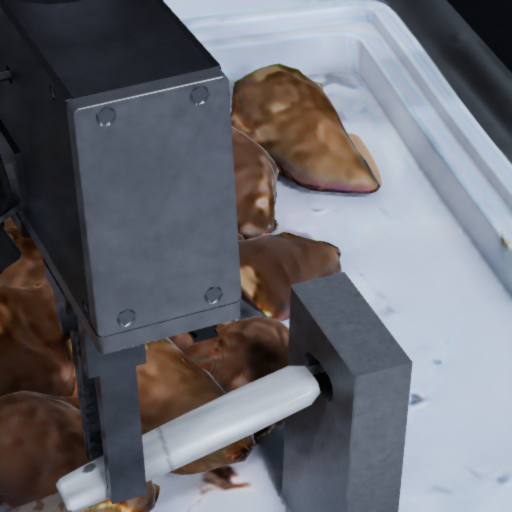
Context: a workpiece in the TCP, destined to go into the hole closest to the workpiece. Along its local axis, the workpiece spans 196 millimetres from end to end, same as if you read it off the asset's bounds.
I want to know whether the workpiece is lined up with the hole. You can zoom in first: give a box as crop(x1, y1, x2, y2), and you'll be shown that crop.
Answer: crop(90, 222, 380, 512)
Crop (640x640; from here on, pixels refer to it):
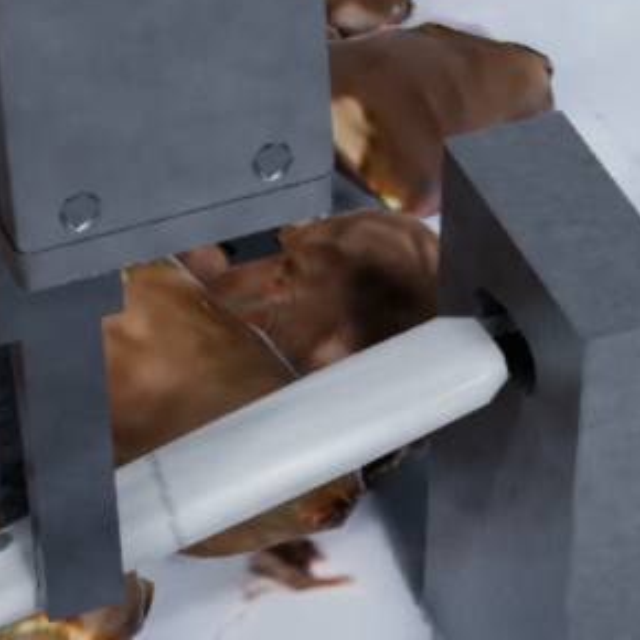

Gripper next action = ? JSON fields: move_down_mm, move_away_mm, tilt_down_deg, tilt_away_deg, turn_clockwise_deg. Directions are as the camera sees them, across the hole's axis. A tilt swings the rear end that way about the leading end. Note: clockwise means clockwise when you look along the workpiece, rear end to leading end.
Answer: {"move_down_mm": 0.1, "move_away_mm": 0.1, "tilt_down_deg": -11, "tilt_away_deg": -11, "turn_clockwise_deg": 0}
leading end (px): (496, 343)
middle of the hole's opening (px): (505, 342)
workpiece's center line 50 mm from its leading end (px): (211, 477)
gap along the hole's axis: 1.6 mm
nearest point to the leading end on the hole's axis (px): (496, 344)
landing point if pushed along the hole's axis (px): (505, 341)
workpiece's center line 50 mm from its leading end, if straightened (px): (202, 419)
